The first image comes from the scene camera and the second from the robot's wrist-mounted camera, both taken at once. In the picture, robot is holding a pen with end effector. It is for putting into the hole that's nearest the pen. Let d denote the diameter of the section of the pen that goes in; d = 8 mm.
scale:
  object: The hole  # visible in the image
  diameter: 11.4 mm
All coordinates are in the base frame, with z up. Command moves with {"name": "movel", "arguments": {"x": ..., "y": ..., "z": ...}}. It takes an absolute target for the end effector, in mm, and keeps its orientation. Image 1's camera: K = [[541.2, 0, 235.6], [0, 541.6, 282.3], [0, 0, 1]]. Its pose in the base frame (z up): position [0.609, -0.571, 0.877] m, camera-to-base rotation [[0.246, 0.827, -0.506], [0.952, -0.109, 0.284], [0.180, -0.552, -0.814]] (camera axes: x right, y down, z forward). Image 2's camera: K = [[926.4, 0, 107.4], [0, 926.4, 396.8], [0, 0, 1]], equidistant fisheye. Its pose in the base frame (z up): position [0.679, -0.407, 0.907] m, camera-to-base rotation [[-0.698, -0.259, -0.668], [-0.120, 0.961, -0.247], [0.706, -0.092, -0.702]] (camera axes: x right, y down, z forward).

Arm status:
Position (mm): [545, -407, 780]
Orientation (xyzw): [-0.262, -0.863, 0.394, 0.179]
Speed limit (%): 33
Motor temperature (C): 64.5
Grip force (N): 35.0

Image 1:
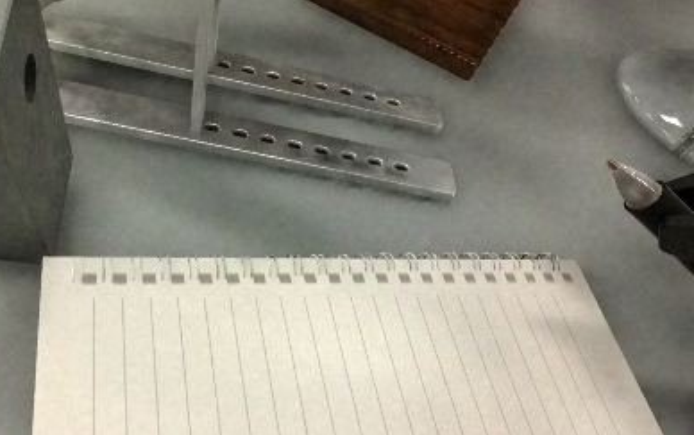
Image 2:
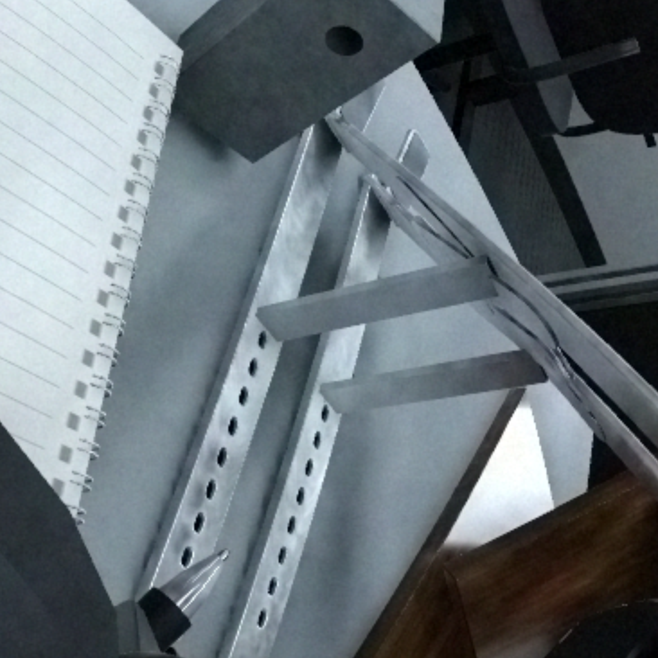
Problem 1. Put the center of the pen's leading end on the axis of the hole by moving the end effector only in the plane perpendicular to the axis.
{"name": "movel", "arguments": {"x": 547, "y": -408, "z": 779}}

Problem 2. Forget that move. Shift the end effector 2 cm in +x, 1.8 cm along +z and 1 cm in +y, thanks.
{"name": "movel", "arguments": {"x": 565, "y": -397, "z": 798}}
